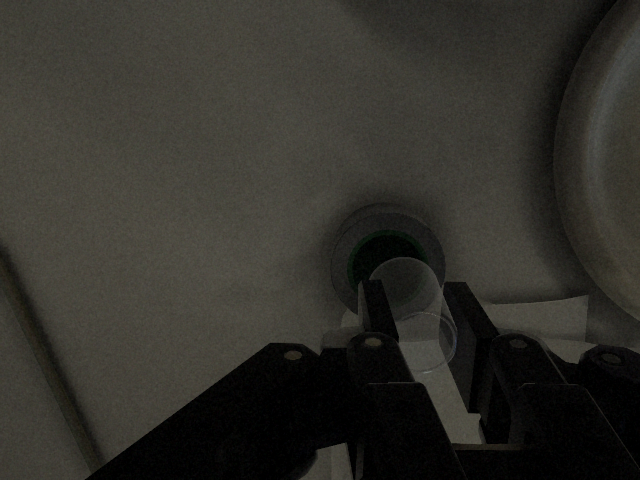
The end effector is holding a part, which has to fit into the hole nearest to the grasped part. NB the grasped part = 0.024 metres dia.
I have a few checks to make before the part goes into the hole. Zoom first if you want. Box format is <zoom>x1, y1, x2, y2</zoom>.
<zoom>310, 210, 500, 400</zoom>
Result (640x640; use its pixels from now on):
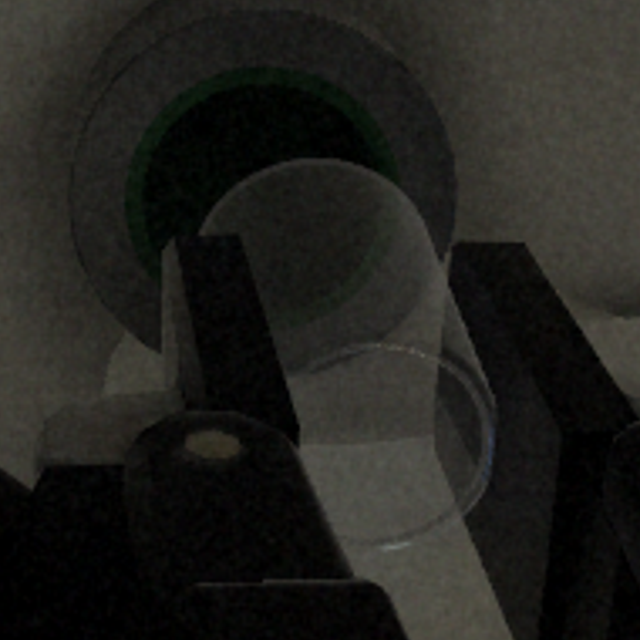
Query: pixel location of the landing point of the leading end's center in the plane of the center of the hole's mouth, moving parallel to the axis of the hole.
(296, 229)
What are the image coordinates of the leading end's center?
(310, 270)
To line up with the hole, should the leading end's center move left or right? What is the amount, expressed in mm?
Left, 2.6 mm
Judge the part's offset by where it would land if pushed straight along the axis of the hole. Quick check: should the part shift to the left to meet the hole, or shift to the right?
It should shift to the left.
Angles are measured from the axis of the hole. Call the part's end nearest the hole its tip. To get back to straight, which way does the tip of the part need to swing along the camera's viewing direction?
Away from the camera
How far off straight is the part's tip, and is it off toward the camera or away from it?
8°, toward the camera
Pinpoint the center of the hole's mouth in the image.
(262, 200)
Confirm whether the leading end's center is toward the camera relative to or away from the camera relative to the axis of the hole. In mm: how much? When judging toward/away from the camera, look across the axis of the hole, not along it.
Away, 4.1 mm
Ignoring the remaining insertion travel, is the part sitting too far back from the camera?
Yes.
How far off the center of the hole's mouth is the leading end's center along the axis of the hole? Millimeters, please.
14.4 mm
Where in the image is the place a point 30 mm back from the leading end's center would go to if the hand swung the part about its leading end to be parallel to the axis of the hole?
(347, 381)
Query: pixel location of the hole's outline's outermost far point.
(295, 309)
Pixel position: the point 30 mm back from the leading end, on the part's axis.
(366, 422)
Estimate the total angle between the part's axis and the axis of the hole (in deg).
8°
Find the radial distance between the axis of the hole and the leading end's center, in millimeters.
4.9 mm
